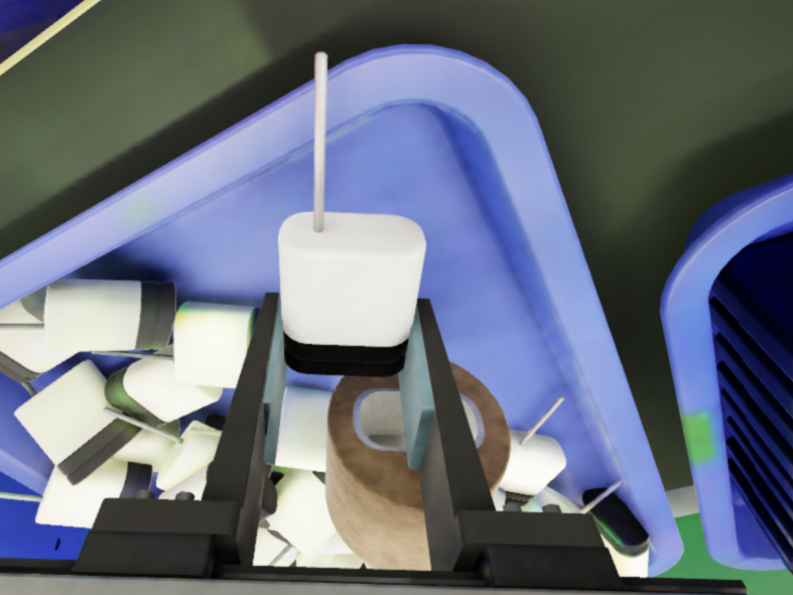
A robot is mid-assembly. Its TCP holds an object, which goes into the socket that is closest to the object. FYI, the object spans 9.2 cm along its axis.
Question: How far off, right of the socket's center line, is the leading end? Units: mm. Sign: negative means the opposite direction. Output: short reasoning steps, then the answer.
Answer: Leading end at (344, 351), socket at (417, 418)
Gap along the axis ≈ 27.6 mm
Pushed straight in, it lands at (341, 404)
Its miss has a component of 77.6 px left
Scale that way ≈ 2.86 px/mm
Offset = 77.6 / 2.86 = 27.1 mm
So: -27.1
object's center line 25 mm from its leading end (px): (348, 292)
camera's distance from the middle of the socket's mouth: 18.1 cm
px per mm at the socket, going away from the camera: 2.5
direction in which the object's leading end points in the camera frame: [-0.04, 0.82, 0.57]
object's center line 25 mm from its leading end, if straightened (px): (348, 292)
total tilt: 0°
